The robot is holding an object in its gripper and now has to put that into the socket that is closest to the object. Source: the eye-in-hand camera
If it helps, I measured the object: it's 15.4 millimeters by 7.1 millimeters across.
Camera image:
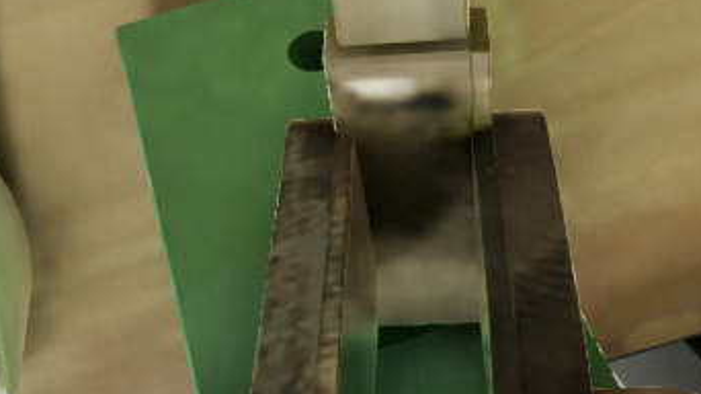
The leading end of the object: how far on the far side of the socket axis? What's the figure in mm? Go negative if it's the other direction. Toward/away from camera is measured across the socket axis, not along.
-0.6
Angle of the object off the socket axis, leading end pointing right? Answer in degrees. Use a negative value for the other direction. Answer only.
0.1
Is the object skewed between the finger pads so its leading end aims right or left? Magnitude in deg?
0.0°
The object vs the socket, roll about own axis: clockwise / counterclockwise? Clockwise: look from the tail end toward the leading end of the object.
clockwise
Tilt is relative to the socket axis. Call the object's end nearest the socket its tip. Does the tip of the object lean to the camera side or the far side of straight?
It leans to the camera side, by 6.7°.
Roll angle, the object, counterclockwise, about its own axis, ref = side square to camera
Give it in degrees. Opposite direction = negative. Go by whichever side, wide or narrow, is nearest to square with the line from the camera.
-3.2
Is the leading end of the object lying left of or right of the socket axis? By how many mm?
right, 1.8 mm
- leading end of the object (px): (432, 304)
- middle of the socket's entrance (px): (417, 303)
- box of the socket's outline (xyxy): [342, 252, 494, 357]
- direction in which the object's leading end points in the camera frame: [0.09, 0.75, 0.66]
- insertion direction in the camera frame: [0.08, 0.66, 0.74]
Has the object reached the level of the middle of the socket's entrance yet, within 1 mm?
yes
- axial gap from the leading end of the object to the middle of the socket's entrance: 0.5 mm
